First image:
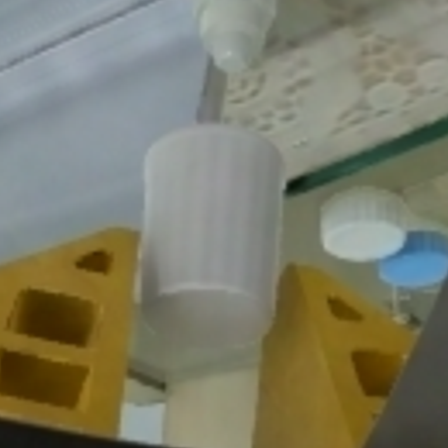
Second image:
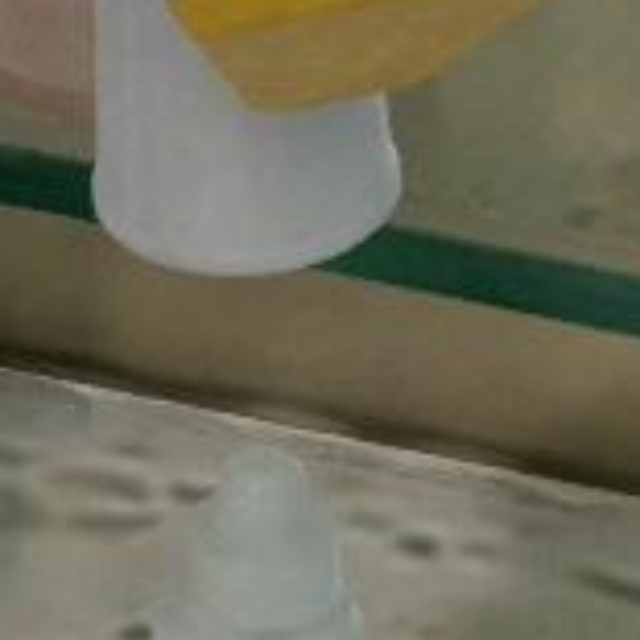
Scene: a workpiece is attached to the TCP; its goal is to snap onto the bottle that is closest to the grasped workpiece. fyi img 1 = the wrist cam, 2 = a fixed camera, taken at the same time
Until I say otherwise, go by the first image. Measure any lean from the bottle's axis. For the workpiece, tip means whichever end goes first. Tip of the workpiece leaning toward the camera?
No
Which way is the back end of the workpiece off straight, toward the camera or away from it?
Toward the camera, by 6°.
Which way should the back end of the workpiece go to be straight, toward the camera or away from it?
Away from the camera, by 6°.
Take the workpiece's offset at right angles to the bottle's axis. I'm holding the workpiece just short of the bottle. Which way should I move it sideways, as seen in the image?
Right.
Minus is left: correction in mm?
2.1 mm
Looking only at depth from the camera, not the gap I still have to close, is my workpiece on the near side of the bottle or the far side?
It's on the near side.
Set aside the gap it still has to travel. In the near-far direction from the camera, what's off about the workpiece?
It's too near the camera.
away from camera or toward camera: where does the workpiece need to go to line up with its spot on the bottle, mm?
away from camera, 3.7 mm
